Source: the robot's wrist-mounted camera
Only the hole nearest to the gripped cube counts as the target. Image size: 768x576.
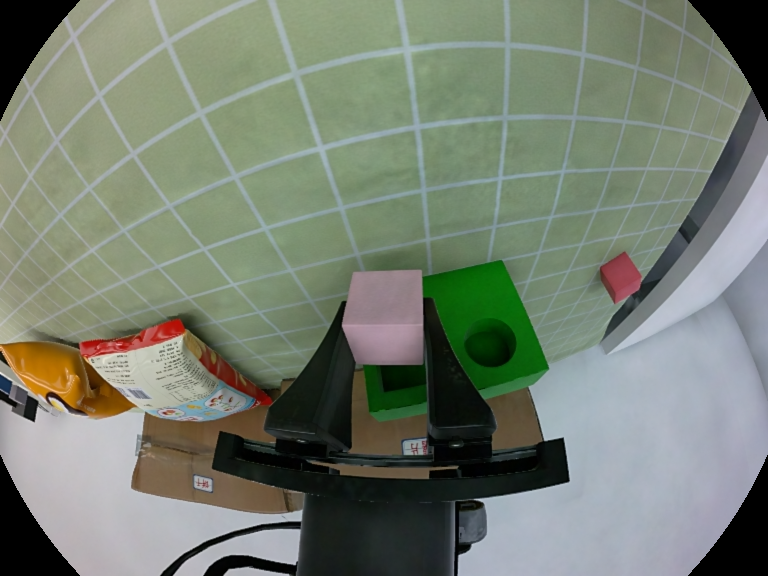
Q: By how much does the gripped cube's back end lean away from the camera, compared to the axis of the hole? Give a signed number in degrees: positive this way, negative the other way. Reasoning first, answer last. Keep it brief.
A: If it were straight, the gripped cube would be seen about 27° from end-on
It's seen about 35° from end-on
Its back end leans 35 - 27 = 8° away from the camera, so its leading end points toward the camera
So: 8
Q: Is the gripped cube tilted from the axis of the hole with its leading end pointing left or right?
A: Left
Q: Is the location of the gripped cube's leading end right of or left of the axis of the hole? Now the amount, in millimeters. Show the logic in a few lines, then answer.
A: Leading end at (391, 337), hole at (403, 361)
Gap along the axis ≈ 31.9 mm
Pushed straight in, it lands at (398, 358)
Its miss has a component of 4.3 px left
Scale that way ≈ 1.55 px/mm
Offset = 4.3 / 1.55 = 2.8 mm
So: Left, 2.8 mm
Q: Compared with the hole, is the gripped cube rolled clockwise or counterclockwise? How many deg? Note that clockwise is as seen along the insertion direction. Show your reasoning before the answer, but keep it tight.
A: Across its leading end, its midline runs from (360, 337) to (423, 337)
Matched to the hole, that would run from (360, 342) to (422, 332)
So it's rolled about 11° clockwise
So: Clockwise, 11°
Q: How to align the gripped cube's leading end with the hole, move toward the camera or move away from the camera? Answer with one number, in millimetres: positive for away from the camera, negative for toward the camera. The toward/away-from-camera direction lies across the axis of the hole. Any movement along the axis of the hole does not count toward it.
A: -3.2
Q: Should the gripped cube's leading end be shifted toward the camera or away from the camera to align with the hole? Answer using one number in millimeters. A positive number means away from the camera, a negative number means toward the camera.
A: -3.2
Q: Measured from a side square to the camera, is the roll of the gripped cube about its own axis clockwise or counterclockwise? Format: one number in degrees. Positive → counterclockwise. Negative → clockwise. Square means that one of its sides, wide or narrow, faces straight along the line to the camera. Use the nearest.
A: -11
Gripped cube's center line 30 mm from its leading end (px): (385, 301)
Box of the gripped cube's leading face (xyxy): [356, 312, 423, 365]
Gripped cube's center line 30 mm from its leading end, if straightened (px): (382, 310)
